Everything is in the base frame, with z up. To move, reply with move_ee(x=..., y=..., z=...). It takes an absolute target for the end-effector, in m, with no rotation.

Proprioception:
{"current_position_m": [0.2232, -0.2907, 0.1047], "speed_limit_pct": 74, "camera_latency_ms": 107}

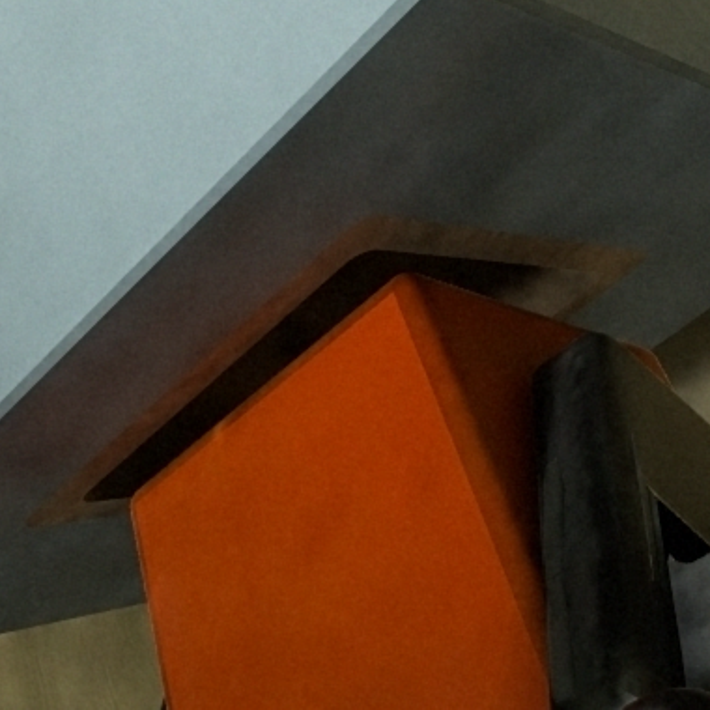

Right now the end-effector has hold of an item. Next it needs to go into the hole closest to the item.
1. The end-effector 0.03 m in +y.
move_ee(x=0.2232, y=-0.2607, z=0.1047)
